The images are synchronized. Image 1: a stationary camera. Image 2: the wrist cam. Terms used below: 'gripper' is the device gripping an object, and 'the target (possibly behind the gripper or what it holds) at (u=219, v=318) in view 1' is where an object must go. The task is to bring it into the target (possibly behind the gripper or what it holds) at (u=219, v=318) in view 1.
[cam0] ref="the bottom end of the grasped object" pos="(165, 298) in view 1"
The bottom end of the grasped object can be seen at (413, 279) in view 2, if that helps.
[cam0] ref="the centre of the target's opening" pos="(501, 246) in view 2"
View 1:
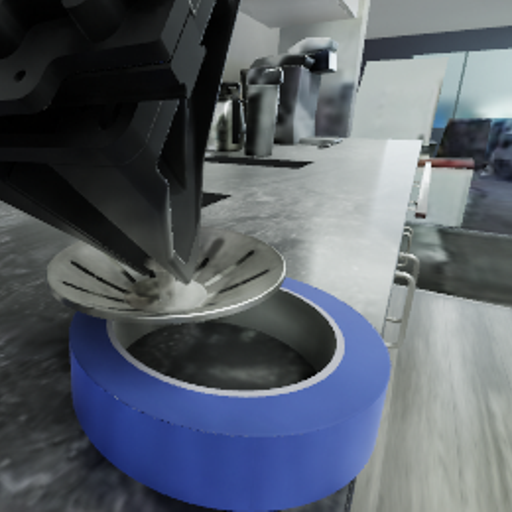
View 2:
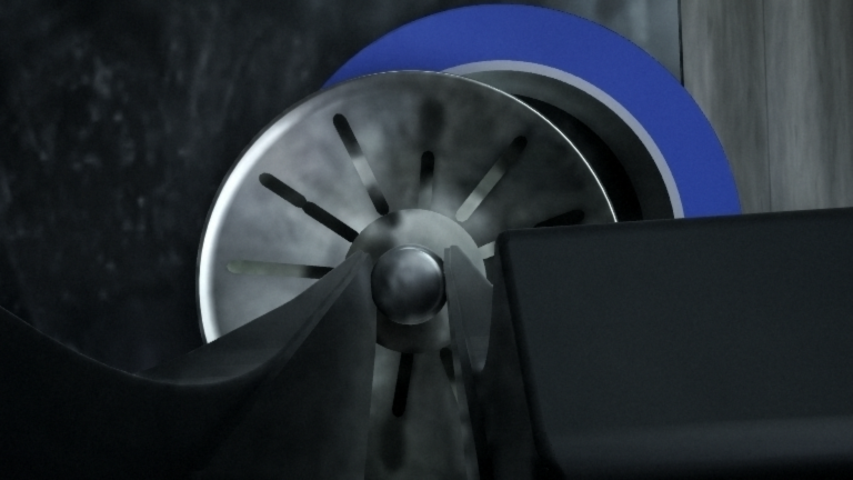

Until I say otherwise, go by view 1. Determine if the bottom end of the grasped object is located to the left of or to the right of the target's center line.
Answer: left

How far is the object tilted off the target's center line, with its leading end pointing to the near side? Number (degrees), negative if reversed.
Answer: -2

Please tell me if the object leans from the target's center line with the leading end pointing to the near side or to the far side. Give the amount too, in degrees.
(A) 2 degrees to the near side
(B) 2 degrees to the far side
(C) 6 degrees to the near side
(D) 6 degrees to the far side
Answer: B

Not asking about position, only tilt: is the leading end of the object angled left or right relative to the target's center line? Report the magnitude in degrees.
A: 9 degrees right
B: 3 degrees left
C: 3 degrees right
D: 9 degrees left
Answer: C

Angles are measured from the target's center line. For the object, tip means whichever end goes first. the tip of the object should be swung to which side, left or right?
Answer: left

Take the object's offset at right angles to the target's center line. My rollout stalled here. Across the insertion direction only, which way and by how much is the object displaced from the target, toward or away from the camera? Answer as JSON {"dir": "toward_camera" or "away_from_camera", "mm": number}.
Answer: {"dir": "away_from_camera", "mm": 3.3}

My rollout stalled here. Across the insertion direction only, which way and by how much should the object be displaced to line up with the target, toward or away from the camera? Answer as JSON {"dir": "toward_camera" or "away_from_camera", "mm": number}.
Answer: {"dir": "toward_camera", "mm": 3.3}

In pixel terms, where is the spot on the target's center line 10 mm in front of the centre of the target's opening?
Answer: (221, 293)

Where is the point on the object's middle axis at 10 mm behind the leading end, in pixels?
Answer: (164, 273)

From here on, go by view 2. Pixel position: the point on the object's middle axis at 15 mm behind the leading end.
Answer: (409, 287)

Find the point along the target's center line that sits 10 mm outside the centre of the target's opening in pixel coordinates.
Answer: (505, 246)

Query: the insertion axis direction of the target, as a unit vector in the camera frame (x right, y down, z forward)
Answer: [0.01, 0.00, 1.00]

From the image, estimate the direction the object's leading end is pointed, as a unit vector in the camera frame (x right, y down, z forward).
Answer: [0.03, -0.05, 1.00]

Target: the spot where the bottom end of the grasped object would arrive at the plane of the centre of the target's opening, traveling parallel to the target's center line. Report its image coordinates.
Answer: (414, 278)

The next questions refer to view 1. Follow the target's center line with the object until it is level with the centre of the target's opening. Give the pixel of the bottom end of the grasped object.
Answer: (165, 310)
